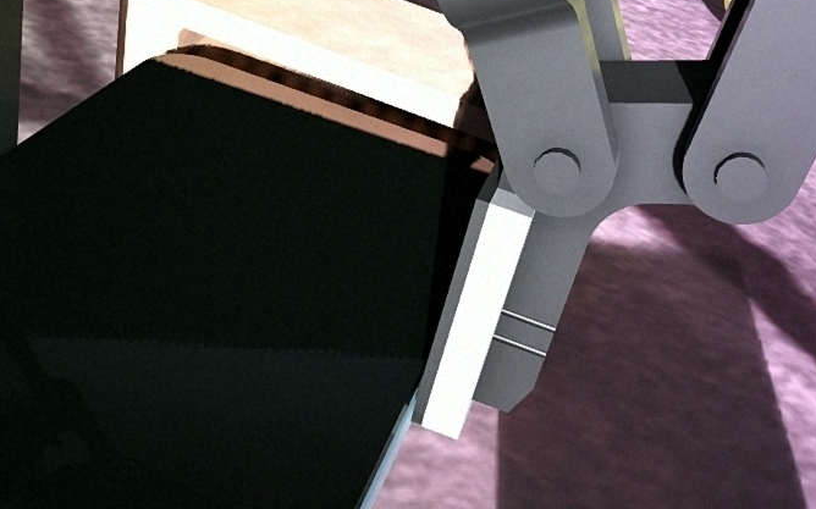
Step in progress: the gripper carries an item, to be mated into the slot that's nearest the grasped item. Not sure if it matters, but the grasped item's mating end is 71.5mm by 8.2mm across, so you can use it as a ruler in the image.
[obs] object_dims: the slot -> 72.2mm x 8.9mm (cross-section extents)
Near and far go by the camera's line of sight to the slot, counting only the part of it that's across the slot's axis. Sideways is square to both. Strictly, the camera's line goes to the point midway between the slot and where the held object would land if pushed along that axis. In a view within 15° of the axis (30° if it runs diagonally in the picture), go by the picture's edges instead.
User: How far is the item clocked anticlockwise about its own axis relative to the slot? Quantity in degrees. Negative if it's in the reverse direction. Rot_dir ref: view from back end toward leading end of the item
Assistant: 1
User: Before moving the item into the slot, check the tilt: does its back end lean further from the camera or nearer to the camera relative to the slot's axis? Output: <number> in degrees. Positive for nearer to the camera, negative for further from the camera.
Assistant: 3
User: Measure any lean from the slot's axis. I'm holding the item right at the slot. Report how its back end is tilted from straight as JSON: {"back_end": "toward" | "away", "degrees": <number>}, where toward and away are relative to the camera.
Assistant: {"back_end": "toward", "degrees": 3}
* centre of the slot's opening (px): (349, 110)
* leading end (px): (339, 122)
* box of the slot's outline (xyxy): [175, 26, 533, 195]
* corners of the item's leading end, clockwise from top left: (191, 49), (499, 159), (488, 196), (186, 87)
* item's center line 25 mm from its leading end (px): (286, 180)
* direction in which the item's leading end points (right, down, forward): [0.25, -0.46, 0.85]
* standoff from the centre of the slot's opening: 5.1 mm
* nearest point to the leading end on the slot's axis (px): (339, 122)
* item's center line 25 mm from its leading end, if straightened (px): (285, 188)
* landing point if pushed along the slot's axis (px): (349, 110)
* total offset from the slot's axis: 0.1 mm
